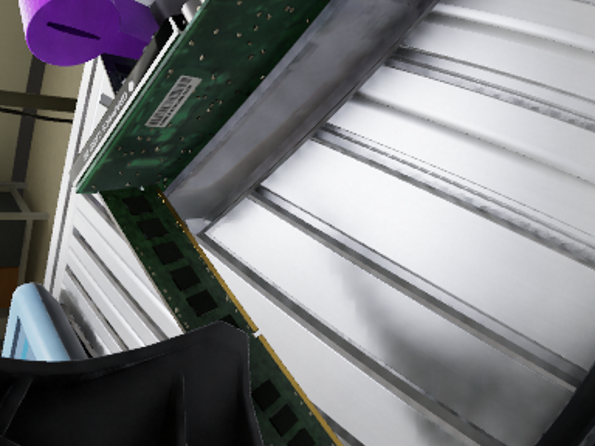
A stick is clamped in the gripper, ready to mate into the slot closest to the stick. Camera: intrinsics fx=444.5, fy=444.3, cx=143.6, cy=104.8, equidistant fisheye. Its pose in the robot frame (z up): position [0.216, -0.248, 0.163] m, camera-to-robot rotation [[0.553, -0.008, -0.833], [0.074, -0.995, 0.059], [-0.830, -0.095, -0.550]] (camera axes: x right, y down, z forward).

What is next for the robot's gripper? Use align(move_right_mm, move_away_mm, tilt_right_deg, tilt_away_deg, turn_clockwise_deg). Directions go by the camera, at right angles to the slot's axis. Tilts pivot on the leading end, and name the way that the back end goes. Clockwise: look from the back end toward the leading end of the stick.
align(-0.8, -0.3, -12, -2, 0)
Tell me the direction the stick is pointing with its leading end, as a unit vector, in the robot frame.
[-0.72, 0.67, 0.19]
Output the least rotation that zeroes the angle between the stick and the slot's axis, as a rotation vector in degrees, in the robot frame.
[-8, -7, -6]
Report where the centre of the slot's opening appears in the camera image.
(74,31)
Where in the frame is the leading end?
(128,188)
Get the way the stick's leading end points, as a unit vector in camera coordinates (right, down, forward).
[-0.50, -0.68, 0.54]
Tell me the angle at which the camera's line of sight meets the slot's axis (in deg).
41°
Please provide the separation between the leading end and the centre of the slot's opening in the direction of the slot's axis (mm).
95 mm
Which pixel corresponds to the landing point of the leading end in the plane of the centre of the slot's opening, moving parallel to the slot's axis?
(75,31)
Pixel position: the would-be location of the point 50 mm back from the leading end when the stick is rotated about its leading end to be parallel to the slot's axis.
(172,309)
